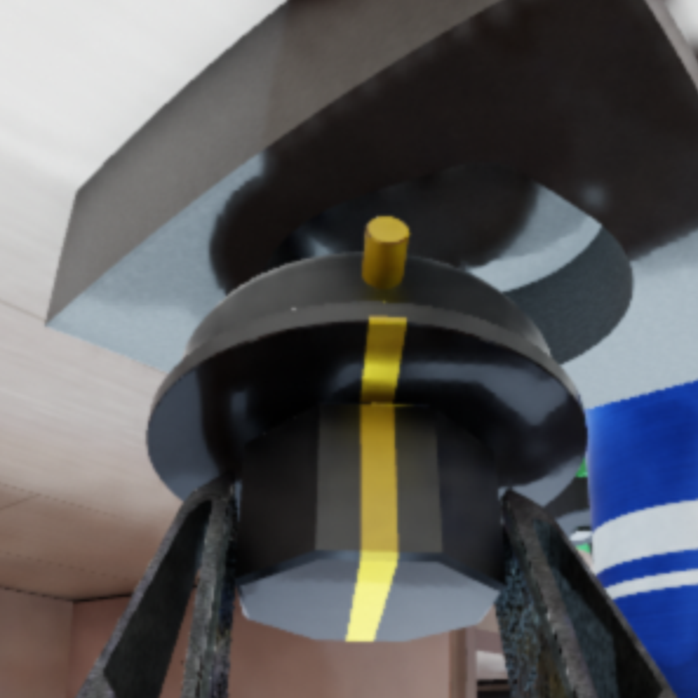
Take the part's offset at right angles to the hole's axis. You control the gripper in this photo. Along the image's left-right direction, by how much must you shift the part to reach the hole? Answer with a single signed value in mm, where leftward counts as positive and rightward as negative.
-16.9 mm

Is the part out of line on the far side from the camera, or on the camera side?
On the camera side, 9.9 mm.

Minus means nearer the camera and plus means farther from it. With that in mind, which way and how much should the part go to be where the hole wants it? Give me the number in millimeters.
+9.9 mm

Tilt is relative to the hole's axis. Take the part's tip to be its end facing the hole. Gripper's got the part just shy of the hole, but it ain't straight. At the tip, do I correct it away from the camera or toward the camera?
Toward

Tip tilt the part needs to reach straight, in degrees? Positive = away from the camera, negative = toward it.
-9.7°

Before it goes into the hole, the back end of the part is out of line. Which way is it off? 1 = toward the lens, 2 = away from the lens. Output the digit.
1
